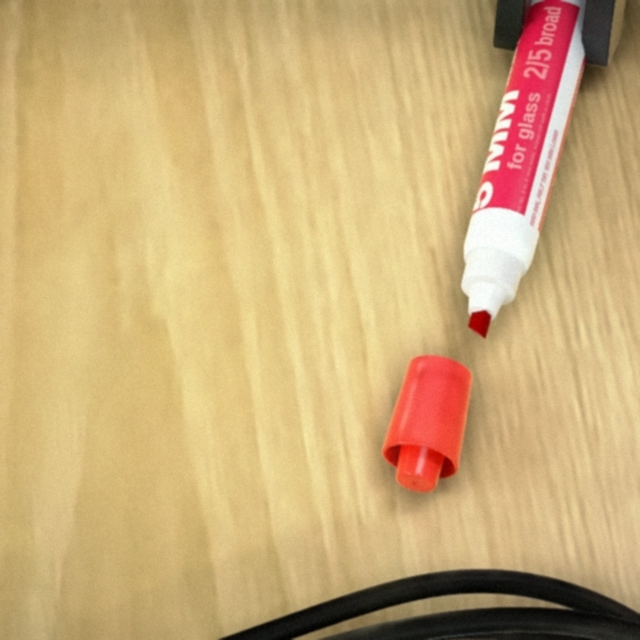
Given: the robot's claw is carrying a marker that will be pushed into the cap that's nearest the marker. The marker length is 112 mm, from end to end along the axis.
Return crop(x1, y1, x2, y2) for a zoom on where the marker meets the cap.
crop(380, 230, 620, 470)
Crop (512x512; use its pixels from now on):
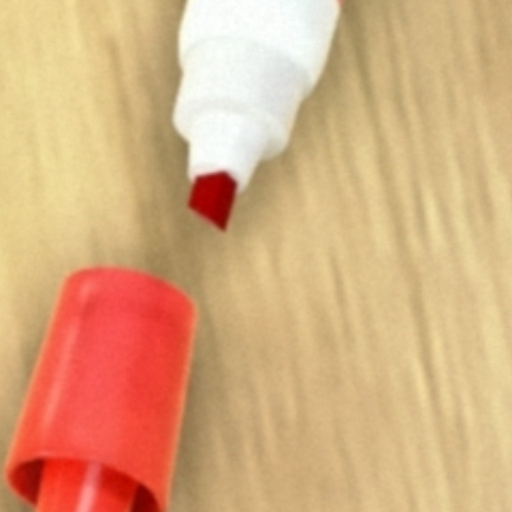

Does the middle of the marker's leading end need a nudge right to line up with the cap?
No

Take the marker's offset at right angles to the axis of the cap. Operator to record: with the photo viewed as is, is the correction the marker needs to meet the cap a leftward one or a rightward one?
Leftward

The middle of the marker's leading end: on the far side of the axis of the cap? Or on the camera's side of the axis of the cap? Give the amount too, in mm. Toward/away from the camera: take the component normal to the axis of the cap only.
Camera's side, 8.3 mm

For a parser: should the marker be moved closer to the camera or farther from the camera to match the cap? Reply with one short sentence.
It should be moved farther from the camera.

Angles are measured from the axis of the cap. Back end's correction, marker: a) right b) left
b

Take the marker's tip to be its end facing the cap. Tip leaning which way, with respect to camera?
Toward the camera.

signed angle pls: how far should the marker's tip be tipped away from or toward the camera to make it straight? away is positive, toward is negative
+3.7°

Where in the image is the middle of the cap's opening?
(129, 299)

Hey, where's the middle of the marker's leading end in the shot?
(209, 228)

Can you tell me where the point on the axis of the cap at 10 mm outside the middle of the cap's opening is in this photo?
(148, 218)

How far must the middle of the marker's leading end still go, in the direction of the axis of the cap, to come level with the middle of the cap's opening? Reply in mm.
6.4 mm

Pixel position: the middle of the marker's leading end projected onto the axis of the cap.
(141, 246)

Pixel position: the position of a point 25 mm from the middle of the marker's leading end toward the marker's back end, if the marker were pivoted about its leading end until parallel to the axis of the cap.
(253, 29)

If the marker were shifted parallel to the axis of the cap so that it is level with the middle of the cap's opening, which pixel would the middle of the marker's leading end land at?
(197, 281)
